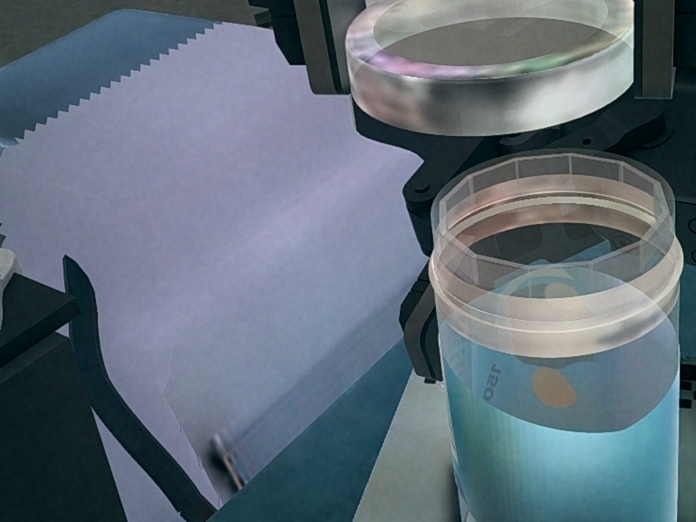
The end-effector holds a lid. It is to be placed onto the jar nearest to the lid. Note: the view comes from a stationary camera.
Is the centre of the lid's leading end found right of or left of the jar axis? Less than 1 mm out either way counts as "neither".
left
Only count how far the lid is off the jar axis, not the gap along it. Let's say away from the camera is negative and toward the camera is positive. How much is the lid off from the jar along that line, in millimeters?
+6.8 mm
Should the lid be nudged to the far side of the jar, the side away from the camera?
Yes
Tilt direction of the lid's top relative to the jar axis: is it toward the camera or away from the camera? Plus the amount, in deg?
0.1° toward
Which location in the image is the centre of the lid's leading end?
x=492, y=71
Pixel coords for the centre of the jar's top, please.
x=550, y=208
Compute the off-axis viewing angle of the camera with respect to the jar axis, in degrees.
59.8
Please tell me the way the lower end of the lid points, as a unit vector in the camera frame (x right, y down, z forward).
[0.13, 0.84, 0.53]
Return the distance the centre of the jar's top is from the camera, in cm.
25.9 cm
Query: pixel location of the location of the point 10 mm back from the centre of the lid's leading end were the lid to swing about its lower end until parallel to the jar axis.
x=488, y=22
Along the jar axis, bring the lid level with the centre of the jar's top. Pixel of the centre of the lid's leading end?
x=504, y=227
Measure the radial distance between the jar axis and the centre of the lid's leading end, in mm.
12.1
